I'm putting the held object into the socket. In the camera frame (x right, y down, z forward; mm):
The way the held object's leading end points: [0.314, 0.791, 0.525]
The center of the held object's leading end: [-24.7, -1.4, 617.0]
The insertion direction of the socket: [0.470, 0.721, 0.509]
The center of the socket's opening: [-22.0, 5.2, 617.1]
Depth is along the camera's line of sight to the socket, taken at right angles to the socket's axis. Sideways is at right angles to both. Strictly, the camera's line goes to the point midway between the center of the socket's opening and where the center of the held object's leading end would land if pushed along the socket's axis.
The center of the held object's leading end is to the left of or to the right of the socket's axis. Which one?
Right
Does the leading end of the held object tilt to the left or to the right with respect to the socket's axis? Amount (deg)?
Left, 9.7°
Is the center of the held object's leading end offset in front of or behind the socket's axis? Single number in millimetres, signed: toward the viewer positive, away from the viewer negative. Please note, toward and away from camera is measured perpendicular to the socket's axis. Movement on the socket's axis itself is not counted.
-3.4
